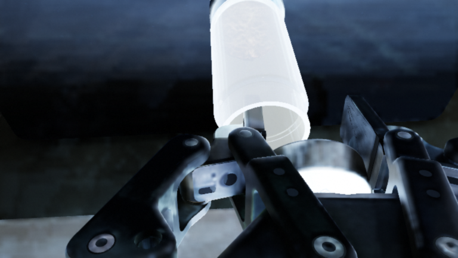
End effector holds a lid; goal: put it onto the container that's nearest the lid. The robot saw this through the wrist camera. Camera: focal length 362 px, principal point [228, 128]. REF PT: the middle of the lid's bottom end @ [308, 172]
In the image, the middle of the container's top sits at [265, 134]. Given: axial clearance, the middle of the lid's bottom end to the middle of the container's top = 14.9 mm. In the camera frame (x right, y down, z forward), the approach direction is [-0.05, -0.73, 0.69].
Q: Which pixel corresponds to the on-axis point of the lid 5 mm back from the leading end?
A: [310, 182]

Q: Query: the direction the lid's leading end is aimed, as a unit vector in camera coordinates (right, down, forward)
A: [0.02, -0.74, 0.67]

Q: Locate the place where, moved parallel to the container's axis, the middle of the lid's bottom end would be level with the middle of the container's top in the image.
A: [301, 145]

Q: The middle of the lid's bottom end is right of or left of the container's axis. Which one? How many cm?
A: Right, 1.45 cm

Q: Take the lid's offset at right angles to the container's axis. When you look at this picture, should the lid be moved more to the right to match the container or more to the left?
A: left

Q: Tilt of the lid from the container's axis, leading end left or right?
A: Right

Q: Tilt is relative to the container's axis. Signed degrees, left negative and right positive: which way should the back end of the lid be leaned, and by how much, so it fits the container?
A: +4.3°

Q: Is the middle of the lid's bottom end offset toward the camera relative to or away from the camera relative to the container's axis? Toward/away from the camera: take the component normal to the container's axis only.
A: Away

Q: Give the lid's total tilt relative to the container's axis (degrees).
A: 4.3 deg
